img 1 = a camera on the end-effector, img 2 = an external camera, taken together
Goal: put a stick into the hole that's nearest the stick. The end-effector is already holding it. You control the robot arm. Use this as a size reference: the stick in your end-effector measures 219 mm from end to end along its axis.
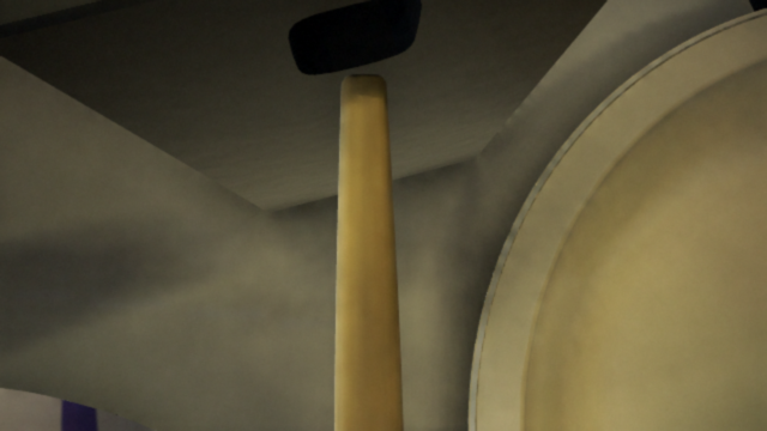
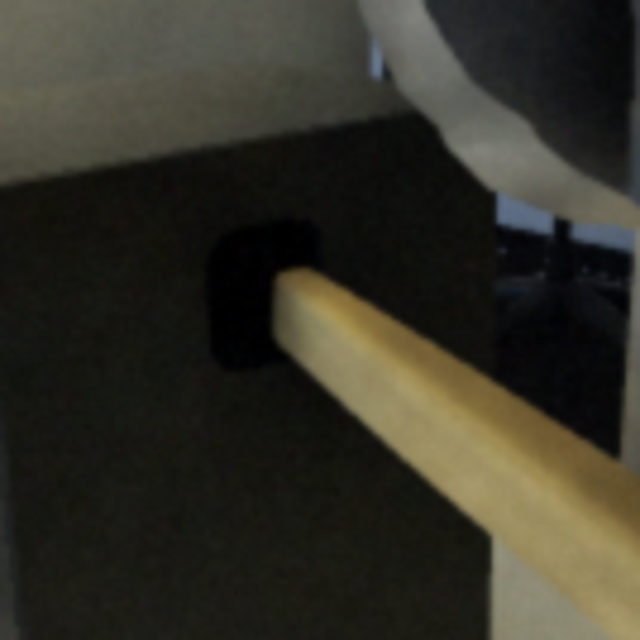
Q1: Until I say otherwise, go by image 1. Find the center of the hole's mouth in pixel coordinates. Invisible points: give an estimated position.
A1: (356, 39)
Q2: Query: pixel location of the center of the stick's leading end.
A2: (363, 85)
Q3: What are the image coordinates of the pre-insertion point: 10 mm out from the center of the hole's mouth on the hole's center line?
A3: (391, 165)
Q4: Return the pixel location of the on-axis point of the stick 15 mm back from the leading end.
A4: (367, 290)
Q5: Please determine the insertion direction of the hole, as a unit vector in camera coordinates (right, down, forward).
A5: [-0.26, -0.96, 0.10]
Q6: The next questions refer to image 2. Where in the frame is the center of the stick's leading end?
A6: (293, 305)
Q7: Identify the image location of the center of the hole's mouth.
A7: (267, 294)
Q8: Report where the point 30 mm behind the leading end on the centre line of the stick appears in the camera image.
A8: (546, 496)
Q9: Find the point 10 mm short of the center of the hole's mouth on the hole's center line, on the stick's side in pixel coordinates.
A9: (356, 331)
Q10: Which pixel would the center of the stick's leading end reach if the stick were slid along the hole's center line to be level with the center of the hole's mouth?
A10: (262, 292)
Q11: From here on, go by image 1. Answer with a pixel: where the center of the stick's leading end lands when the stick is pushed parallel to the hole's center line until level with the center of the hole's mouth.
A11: (351, 39)
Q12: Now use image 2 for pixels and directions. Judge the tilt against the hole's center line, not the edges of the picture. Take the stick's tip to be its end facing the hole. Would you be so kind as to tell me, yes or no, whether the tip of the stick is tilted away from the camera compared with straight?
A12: Yes
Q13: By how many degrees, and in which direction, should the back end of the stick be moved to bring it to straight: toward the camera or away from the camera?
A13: 12°, away from the camera
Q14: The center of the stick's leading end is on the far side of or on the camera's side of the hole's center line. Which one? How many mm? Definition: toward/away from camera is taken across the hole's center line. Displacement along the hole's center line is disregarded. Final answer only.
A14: 0 mm
